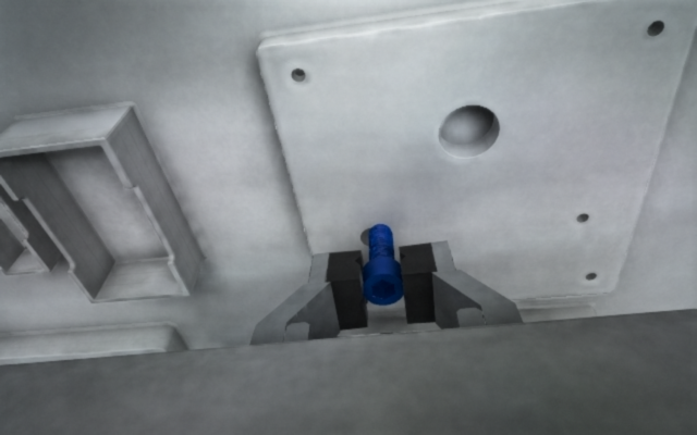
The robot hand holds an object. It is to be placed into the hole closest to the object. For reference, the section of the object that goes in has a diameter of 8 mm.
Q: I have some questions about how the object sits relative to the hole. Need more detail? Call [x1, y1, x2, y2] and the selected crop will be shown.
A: [310, 190, 440, 320]
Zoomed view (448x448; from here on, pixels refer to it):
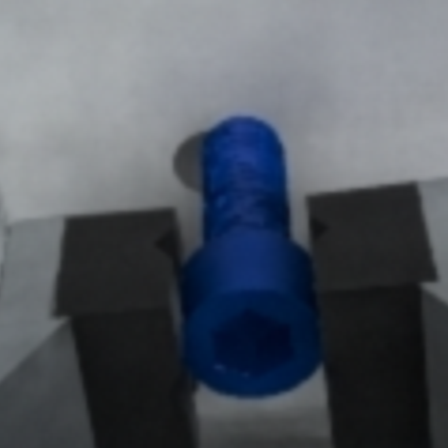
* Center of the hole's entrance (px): (218, 164)
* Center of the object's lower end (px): (242, 150)
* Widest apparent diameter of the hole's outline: 88 px
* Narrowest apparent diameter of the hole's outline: 65 px
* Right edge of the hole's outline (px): (262, 163)
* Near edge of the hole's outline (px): (217, 131)
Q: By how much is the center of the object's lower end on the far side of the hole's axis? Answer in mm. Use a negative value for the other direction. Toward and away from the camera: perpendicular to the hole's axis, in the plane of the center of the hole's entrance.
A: -3.9
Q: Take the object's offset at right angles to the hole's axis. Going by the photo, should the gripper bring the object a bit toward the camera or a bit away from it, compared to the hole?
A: A bit away from the camera, 3.9 mm.
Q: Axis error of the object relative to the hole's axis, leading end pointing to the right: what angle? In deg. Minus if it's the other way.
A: -1
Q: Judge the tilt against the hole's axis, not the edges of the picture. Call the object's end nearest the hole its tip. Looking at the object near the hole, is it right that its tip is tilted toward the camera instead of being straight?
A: No
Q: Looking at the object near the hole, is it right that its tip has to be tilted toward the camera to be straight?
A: Yes
